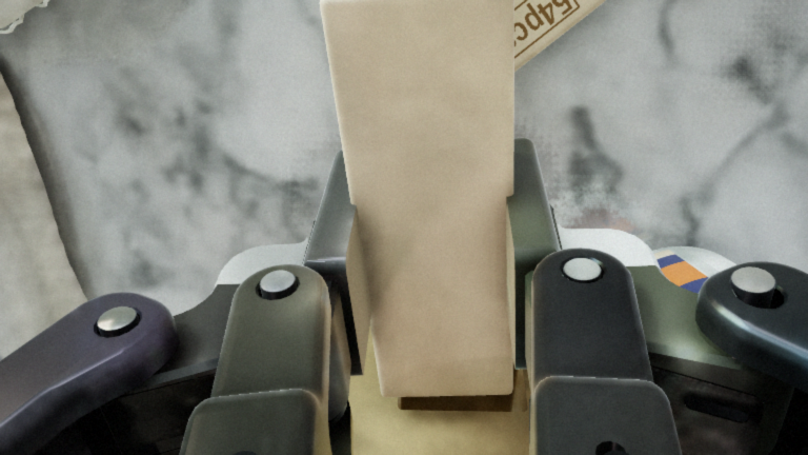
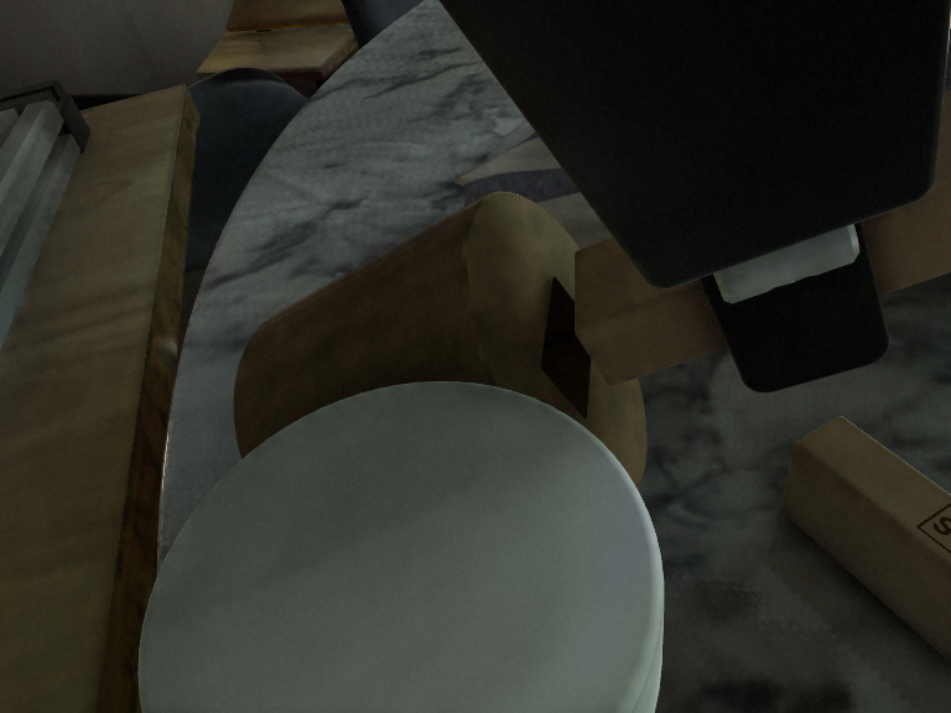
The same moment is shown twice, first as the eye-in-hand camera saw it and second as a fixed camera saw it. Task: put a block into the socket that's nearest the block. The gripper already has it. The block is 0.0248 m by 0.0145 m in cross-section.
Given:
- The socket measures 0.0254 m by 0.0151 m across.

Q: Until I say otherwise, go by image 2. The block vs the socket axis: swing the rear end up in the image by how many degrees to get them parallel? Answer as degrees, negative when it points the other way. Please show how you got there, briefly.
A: Leading end at (590, 317)
10 mm back along its center line: (641, 297)
If it were straight, that would be at (639, 296)
The difference has a component of 1.2 px down in the image
At about 5.66 px/mm, that's 1.2 / 5.66 = 0.2 mm
Its rear end leans asin(0.2 / 10) = 1° that way, so its leading end points up in the image
Final answer: 1
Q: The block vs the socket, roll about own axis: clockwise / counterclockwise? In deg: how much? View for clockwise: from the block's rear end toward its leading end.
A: Clockwise, 1 degree
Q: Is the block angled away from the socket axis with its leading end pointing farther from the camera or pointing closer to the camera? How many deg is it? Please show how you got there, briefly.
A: If it were straight, the block would be seen about 69° from end-on
It's seen about 75° from end-on
Its rear end leans 75 - 69 = 6° farther from the camera, so its leading end points closer to the camera
Final answer: Closer, 6 degrees
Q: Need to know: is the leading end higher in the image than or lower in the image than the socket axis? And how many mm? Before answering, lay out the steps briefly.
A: Leading end at (590, 317), socket at (569, 345)
Gap along the axis ≈ 5.2 mm
Pushed straight in, it lands at (565, 327)
Its miss has a component of 17.7 px up in the image
Scale that way ≈ 5.38 px/mm
Offset = 17.7 / 5.38 = 3.3 mm
Final answer: Higher, 3.3 mm
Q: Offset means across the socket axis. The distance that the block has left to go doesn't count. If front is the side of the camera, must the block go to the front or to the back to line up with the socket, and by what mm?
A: To the front, 1.6 mm.
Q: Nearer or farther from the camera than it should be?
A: farther
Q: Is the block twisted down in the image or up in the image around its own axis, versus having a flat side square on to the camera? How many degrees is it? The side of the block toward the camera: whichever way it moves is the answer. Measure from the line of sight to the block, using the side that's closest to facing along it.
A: Down, 35 degrees
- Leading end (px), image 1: (446, 369)
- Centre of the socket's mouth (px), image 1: (461, 379)
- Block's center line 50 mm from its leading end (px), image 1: (429, 142)
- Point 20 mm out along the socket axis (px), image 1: (466, 311)
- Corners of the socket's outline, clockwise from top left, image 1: (399, 349), (520, 351), (528, 412), (397, 409)
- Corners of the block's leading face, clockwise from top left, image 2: (572, 250), (604, 304), (609, 389), (572, 332)
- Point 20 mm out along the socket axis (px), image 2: (670, 305)
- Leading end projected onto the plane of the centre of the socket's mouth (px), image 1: (445, 385)
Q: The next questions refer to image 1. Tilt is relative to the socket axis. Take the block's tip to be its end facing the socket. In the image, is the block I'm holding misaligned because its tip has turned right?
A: Yes
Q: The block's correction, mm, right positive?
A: 3.1 mm
